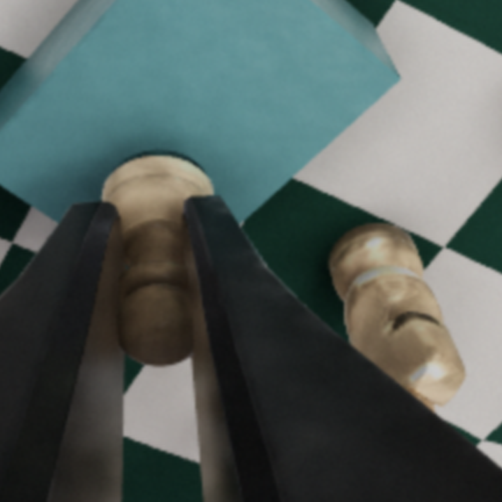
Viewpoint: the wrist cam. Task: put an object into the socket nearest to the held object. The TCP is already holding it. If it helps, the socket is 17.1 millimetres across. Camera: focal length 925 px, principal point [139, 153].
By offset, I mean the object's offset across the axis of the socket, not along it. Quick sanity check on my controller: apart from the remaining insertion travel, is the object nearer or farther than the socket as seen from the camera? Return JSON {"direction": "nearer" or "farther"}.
{"direction": "nearer"}
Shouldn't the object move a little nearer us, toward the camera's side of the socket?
No
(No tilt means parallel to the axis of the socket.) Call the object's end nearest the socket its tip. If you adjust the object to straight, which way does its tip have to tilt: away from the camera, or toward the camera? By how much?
Away from the camera, 10 degrees
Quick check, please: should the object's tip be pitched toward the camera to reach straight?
No
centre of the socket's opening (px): [158, 195]
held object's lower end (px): [157, 196]
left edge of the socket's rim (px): [104, 197]
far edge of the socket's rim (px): [159, 239]
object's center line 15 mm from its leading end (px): [158, 273]
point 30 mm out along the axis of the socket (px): [160, 323]
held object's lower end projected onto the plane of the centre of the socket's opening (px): [157, 161]
